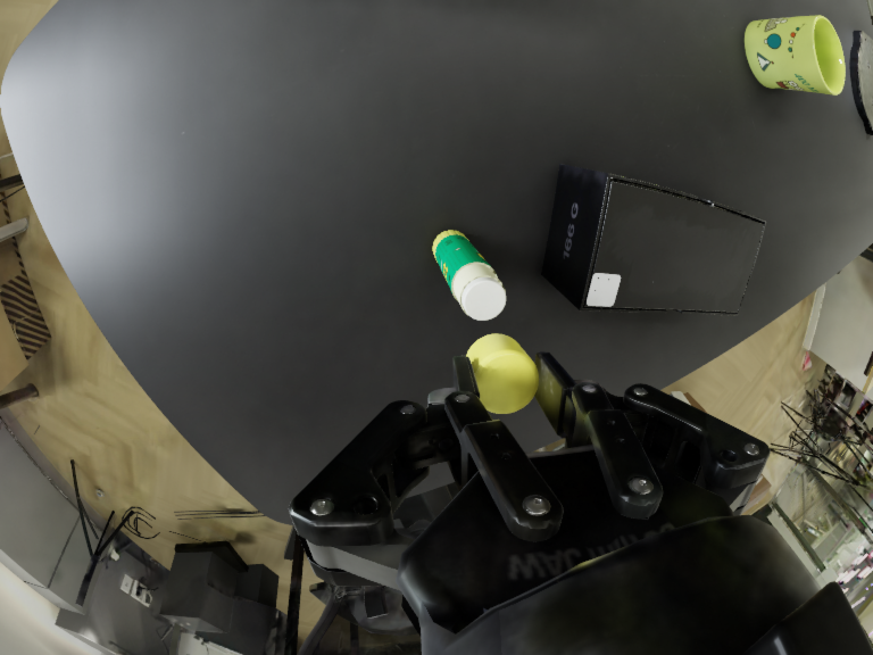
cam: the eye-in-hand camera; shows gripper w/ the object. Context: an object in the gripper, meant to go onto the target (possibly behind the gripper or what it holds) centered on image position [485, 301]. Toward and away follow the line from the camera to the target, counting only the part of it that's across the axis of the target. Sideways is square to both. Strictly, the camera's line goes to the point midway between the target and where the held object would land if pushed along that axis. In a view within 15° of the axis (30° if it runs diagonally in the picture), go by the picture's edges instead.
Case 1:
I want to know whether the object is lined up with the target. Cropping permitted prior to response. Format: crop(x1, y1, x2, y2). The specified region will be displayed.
crop(390, 250, 570, 430)
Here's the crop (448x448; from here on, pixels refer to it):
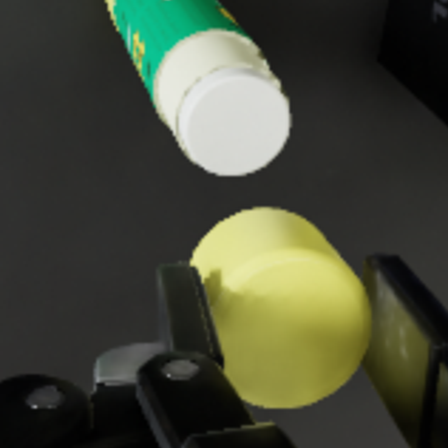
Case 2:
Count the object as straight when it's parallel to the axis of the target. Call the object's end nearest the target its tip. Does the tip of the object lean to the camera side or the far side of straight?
It leans to the far side, by 16°.
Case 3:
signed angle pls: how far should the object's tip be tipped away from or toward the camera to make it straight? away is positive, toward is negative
-16°
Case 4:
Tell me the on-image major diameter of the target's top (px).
111
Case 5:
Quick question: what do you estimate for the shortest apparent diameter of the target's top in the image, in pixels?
97
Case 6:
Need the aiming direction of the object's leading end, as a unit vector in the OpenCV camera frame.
[-0.03, -0.23, 0.97]
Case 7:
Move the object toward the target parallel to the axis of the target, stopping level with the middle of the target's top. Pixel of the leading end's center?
[224, 205]
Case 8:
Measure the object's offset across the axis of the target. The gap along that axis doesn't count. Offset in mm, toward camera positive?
-16.0 mm
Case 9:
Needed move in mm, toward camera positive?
16.0 mm
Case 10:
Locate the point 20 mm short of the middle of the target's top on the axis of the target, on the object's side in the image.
[263, 167]
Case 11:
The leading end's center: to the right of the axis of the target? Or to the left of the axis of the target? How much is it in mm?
11.6 mm left
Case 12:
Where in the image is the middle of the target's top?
[238, 127]
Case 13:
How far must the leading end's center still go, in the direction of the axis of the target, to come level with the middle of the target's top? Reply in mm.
32.2 mm
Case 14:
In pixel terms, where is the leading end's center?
[261, 281]
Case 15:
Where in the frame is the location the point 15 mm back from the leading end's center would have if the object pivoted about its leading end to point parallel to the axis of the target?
[283, 323]
